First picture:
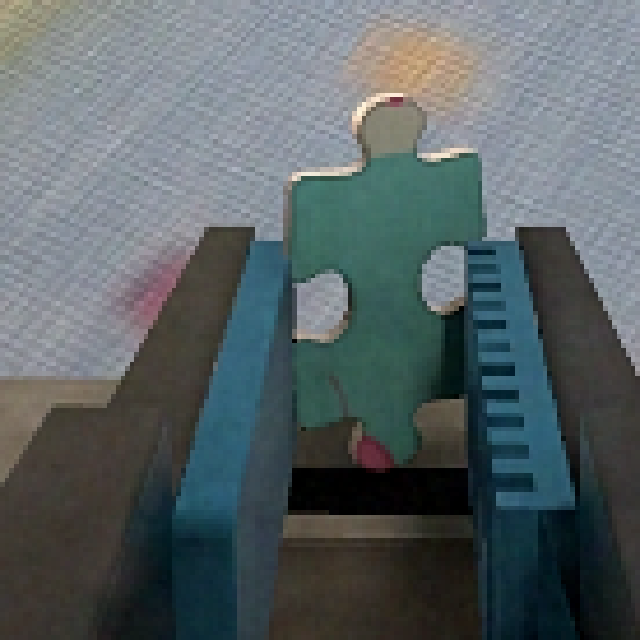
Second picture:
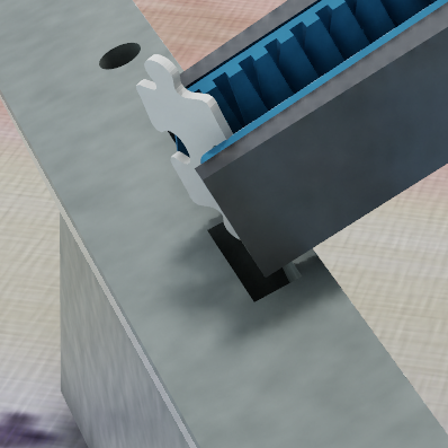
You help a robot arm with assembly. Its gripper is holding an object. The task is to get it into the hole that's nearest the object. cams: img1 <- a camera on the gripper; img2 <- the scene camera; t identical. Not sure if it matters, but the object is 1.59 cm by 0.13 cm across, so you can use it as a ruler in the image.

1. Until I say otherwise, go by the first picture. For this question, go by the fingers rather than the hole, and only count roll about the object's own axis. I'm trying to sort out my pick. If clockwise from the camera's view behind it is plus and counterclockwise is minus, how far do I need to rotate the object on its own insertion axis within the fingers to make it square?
25°
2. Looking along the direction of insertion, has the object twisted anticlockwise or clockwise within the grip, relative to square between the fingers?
anticlockwise
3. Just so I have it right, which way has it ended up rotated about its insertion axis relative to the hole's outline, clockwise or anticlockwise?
Anticlockwise
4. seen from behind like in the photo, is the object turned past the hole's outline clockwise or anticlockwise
anticlockwise
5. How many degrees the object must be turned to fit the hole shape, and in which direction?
25° clockwise
